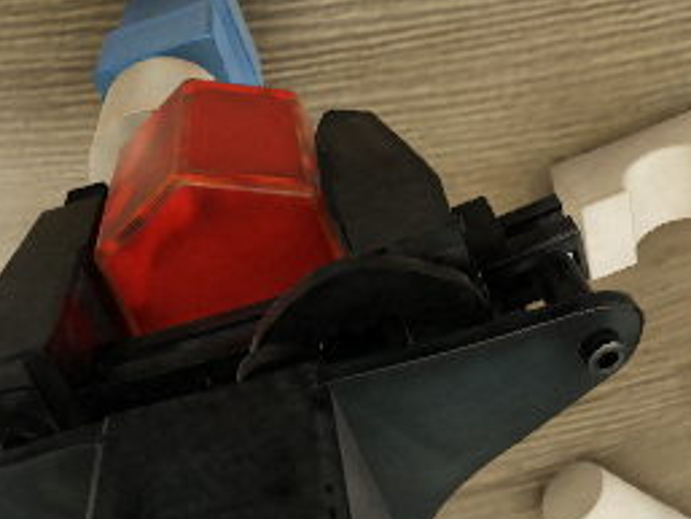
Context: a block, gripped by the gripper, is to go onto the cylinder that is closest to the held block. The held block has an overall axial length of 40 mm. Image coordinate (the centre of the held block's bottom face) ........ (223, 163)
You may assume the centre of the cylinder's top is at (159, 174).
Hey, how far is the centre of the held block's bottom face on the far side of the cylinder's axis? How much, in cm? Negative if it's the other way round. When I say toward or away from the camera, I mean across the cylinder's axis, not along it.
-0.34

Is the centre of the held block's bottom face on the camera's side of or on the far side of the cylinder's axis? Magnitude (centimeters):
0.34 cm to the camera's side

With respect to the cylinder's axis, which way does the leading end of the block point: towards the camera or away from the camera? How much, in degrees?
0 degrees

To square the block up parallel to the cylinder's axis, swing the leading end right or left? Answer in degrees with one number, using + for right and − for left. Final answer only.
0

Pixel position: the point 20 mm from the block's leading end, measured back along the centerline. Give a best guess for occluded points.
(224, 214)

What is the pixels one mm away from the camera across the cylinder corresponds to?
4.4

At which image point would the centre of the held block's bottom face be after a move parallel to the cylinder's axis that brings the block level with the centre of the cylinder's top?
(223, 162)

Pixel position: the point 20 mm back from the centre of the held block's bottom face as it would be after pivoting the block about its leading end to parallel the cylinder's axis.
(224, 213)
